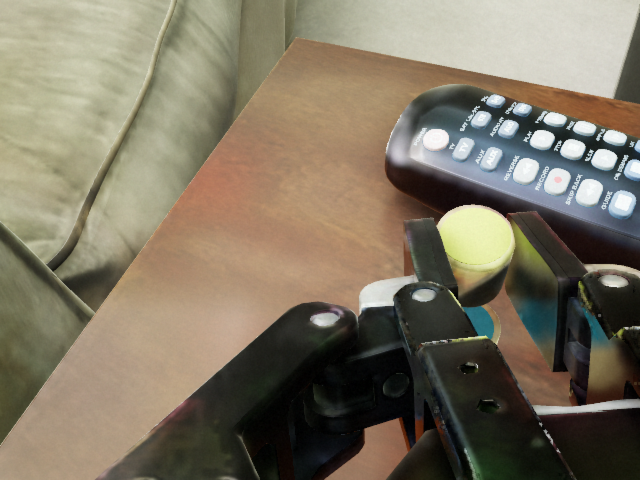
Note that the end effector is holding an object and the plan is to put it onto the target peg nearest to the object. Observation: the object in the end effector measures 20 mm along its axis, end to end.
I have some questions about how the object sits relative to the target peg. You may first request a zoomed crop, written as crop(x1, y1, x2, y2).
crop(350, 190, 570, 410)
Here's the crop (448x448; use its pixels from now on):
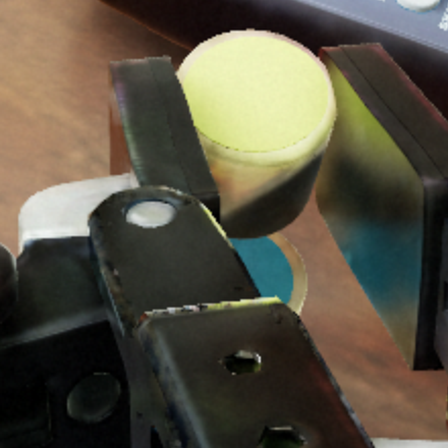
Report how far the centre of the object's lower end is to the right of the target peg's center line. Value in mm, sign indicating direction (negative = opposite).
-2.5
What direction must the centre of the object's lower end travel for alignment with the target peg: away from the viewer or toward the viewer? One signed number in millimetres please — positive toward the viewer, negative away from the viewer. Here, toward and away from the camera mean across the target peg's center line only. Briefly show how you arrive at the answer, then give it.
Leading end at (236, 176), target peg at (236, 268)
Gap along the axis ≈ 9.8 mm
Pushed straight on, it lands at (225, 224)
Its miss has a component of 39.8 px away from the viewer
Scale that way ≈ 6.16 px/mm
Offset = 39.8 / 6.16 = 6.5 mm
Answer: 6.5
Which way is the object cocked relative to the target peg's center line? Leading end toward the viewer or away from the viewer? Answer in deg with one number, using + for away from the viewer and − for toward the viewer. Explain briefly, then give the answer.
Leading end at (236, 176)
10 mm back along its center line: (246, 134)
If it were straight, that would be at (248, 123)
The difference has a component of 10.6 px toward the viewer
At about 6.19 px/mm, that's 10.6 / 6.19 = 1.7 mm
Its top leans asin(1.7 / 10) = 10° that way, so its leading end points away from the viewer
Answer: 10
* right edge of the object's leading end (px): (310, 193)
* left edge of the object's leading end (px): (163, 159)
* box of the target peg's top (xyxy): [164, 211, 307, 328]
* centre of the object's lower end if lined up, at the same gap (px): (247, 220)
